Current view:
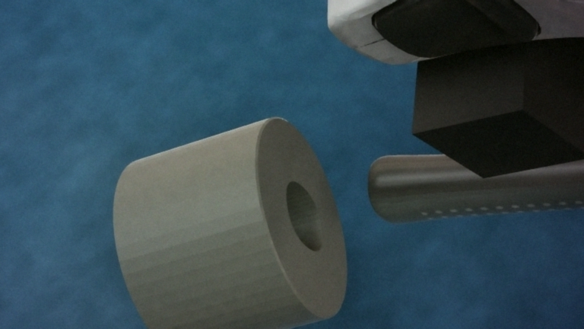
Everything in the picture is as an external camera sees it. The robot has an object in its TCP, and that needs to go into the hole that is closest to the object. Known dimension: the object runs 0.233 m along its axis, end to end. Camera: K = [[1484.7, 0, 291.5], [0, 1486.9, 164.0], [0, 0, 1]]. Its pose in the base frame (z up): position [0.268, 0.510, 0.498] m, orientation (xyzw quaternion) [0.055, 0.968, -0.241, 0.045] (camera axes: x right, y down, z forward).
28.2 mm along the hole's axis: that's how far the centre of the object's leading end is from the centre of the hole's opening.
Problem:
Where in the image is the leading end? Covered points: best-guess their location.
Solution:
x=380, y=191
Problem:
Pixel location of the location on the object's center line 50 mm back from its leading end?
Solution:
x=543, y=179
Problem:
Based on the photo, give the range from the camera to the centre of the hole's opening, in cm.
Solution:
45.9 cm
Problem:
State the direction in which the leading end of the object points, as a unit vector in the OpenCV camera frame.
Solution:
[-0.89, 0.07, 0.45]
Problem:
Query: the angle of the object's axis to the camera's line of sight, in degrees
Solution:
67 degrees
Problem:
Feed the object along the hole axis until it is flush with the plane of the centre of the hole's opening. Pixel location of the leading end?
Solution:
x=295, y=215
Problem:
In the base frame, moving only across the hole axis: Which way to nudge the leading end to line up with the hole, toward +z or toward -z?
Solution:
-z
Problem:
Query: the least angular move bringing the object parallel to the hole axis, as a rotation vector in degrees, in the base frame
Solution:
[4, 0, 12]
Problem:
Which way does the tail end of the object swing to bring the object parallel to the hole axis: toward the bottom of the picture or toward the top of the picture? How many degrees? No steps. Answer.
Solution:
Up, 11 degrees
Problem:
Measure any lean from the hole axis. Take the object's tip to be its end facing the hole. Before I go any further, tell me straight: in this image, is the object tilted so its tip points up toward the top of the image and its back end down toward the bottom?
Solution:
Yes
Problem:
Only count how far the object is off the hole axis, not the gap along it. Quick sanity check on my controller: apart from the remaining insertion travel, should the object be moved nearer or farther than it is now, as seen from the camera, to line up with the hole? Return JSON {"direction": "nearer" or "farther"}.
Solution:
{"direction": "farther"}
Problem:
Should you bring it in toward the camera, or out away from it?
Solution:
Out away from it
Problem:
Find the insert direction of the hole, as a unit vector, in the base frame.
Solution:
[0.94, 0.00, -0.33]
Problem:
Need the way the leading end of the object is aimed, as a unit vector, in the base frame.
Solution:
[0.92, -0.22, -0.32]
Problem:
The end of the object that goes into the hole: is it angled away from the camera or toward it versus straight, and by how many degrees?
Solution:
Away from the camera, 6°
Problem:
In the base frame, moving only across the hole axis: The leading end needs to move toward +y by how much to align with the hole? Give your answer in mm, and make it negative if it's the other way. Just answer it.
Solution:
-2.6
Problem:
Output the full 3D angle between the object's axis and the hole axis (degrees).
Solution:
13 degrees
